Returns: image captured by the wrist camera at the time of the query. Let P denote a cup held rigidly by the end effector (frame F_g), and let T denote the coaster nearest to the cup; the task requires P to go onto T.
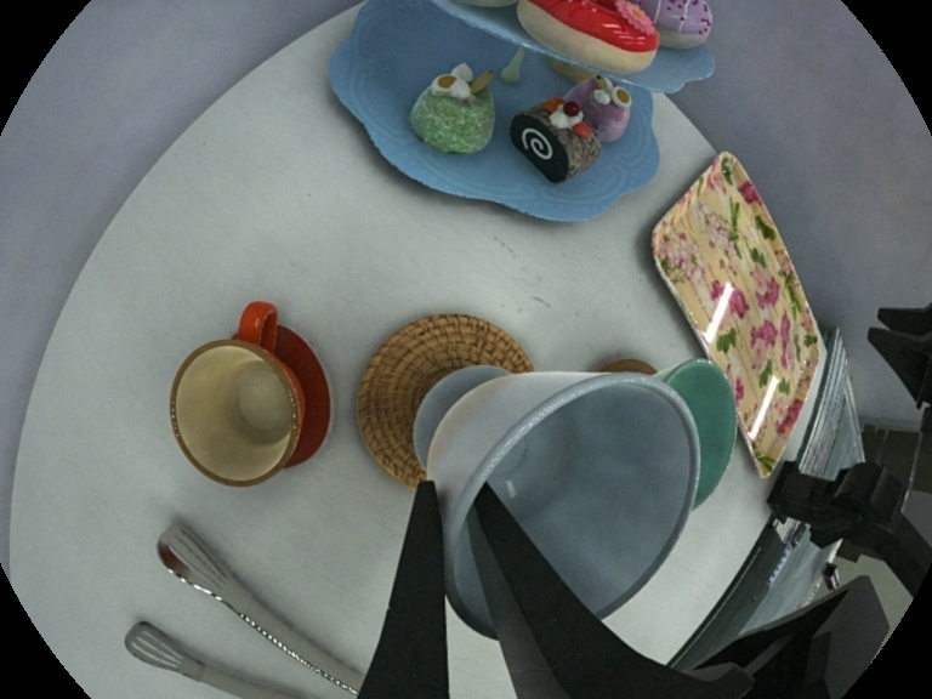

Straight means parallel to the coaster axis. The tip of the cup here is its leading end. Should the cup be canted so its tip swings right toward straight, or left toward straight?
Right
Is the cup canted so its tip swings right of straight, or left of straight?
Left
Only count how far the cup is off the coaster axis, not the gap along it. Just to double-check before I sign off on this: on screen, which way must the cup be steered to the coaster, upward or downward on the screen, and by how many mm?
Upward, 6.5 mm
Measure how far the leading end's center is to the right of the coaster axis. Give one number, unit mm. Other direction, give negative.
+6.6
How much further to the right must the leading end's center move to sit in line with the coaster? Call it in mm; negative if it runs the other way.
-6.6
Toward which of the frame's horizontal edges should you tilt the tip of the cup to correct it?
Toward the bottom edge
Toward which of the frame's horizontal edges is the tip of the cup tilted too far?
Toward the top edge
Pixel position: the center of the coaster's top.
(454, 409)
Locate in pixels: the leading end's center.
(479, 431)
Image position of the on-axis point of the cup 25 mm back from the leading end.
(499, 448)
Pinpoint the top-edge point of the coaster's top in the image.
(454, 313)
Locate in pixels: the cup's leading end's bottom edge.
(476, 490)
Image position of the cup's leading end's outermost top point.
(482, 365)
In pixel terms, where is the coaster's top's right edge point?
(541, 405)
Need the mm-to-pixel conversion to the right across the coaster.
1.7
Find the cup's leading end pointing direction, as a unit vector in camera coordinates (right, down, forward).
[-0.31, -0.08, 0.95]
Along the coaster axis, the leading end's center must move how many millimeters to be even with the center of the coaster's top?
Can't tell exactly when looking along the axis: roughly 14 to 35 mm. A side view would help.
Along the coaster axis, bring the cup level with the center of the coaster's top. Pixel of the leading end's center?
(465, 420)
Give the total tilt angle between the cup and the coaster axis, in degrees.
7.7
